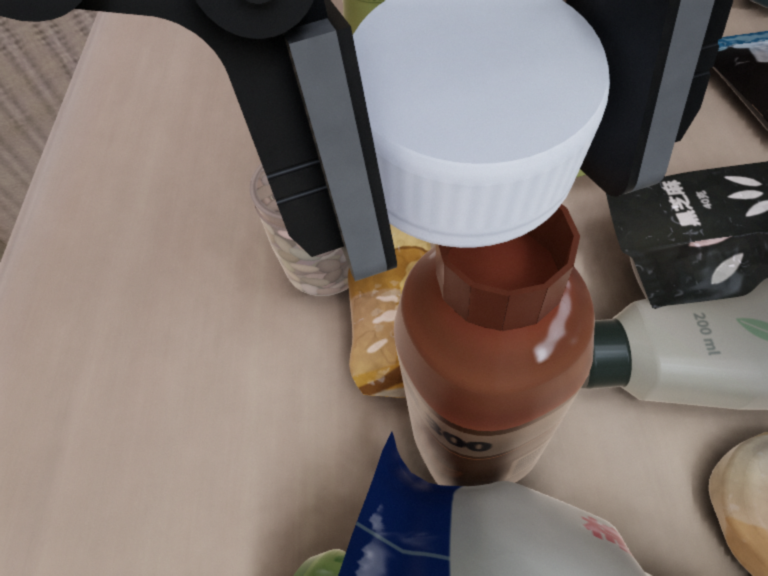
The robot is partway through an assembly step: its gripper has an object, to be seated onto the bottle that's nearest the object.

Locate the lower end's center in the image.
(461, 156)
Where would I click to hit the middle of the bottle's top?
(506, 235)
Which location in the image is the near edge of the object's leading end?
(447, 250)
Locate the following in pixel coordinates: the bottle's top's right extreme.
(579, 241)
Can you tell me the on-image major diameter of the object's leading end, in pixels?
220
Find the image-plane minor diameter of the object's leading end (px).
174
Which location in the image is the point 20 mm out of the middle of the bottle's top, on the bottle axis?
(516, 175)
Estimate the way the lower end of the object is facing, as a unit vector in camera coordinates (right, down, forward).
[0.04, 0.44, 0.90]
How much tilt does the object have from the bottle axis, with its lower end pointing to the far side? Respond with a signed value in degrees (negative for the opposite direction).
4.7
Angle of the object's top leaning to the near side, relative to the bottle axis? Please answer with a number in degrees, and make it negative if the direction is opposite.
4.7
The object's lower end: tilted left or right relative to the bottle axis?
Left
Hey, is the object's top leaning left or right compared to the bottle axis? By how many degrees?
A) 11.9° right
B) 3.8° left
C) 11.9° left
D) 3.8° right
D
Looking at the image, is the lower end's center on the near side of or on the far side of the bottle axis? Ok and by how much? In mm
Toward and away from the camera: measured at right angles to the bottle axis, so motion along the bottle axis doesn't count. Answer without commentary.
9.1 mm to the near side
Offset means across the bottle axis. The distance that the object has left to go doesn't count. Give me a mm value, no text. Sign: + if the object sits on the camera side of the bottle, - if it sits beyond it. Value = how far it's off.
9.1
